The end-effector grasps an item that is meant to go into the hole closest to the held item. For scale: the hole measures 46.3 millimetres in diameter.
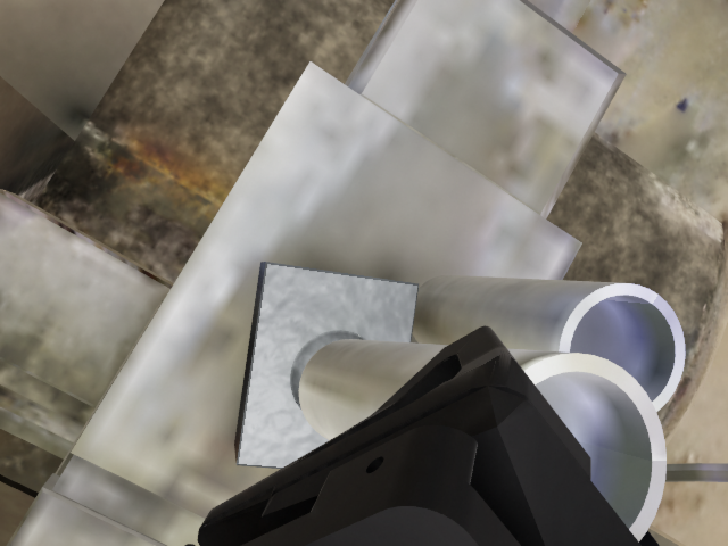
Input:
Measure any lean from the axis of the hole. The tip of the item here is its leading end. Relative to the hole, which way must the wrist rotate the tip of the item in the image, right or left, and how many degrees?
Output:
Right, 5.3 degrees
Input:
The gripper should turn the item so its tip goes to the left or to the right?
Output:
So the tip goes to the right.
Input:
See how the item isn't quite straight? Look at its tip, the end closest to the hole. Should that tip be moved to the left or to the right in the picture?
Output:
Right
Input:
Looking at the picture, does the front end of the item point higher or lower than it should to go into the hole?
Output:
lower
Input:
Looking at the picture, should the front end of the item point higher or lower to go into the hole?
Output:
higher
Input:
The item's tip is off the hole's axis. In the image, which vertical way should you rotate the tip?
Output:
Up
